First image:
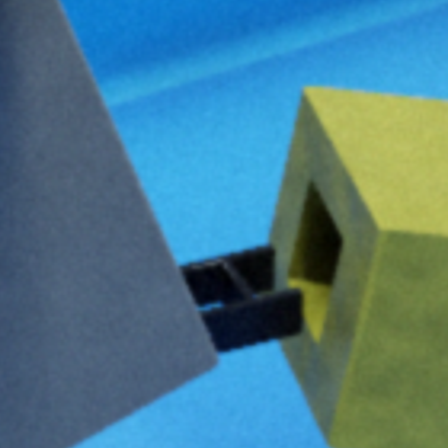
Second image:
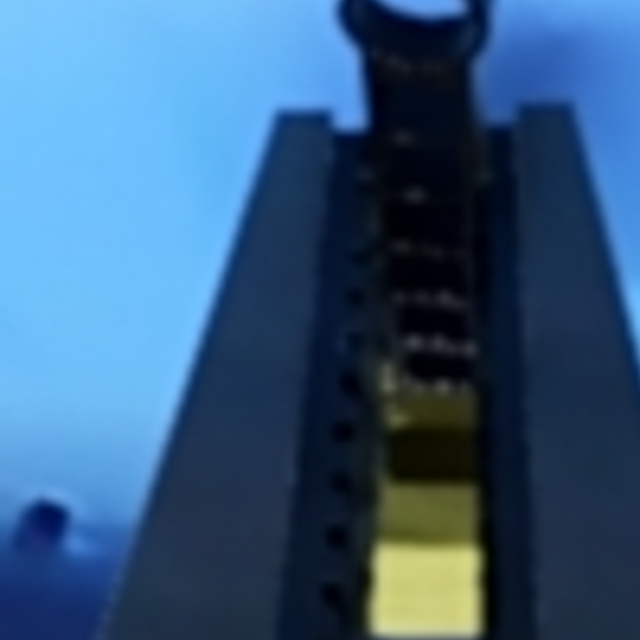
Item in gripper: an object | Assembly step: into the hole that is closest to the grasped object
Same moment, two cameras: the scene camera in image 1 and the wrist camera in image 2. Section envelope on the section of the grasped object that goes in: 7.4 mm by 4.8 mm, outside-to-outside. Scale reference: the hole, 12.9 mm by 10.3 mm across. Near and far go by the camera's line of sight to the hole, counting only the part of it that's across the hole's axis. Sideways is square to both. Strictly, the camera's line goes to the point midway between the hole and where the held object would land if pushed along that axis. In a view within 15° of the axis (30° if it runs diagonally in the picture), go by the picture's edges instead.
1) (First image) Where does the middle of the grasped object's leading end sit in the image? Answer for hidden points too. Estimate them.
(286, 288)
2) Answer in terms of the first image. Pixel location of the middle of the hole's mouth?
(314, 260)
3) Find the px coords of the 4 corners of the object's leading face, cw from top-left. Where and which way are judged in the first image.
(270, 242), (303, 291), (302, 334), (269, 285)
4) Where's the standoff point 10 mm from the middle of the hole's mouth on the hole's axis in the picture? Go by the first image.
(204, 249)
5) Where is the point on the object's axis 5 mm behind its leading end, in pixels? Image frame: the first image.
(233, 301)
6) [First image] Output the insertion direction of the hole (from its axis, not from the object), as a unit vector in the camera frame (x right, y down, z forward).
[0.98, 0.10, 0.17]
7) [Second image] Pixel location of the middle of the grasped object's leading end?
(444, 395)
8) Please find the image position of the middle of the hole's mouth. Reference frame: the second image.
(465, 427)
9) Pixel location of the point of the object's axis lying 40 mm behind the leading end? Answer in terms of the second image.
(422, 59)
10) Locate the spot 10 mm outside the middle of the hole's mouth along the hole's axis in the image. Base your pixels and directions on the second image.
(485, 393)
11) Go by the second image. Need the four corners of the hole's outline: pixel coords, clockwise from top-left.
(386, 366), (541, 370), (545, 489), (386, 486)
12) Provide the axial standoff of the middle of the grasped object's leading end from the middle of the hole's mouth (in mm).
2.6 mm
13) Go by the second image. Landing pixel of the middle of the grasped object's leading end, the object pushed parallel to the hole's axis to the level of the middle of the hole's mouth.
(439, 404)
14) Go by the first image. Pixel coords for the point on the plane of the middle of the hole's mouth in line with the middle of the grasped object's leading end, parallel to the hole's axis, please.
(314, 291)
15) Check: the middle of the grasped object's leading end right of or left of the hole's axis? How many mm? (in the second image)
left, 2.8 mm
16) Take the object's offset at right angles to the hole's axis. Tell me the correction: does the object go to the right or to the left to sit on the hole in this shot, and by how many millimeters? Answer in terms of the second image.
To the right, 2.8 millimeters
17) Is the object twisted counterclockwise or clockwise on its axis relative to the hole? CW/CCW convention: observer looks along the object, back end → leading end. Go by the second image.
clockwise
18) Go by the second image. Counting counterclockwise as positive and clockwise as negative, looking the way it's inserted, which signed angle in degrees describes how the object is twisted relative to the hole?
-11°
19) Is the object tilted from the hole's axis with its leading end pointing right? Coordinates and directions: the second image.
yes
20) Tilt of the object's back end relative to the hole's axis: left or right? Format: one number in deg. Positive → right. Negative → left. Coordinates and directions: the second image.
-16
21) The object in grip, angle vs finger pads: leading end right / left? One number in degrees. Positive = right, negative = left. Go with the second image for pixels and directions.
0
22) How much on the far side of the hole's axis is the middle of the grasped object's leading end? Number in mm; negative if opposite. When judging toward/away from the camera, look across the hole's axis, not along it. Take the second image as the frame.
0.8
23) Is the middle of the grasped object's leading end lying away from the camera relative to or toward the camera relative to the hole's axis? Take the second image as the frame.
away
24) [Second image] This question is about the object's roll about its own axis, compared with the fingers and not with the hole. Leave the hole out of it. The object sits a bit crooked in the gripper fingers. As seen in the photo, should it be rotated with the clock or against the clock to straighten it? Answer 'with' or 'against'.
against
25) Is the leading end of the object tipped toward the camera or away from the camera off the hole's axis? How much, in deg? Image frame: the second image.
toward, 9 degrees
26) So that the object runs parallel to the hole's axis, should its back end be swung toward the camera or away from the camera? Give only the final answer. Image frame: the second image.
toward
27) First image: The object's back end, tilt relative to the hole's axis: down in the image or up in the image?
down
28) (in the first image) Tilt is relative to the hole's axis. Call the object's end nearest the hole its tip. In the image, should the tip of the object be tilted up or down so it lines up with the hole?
down
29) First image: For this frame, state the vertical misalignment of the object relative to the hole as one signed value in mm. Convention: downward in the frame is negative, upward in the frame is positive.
-2.7 mm
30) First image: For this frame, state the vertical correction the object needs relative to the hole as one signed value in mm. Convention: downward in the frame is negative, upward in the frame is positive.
+2.7 mm
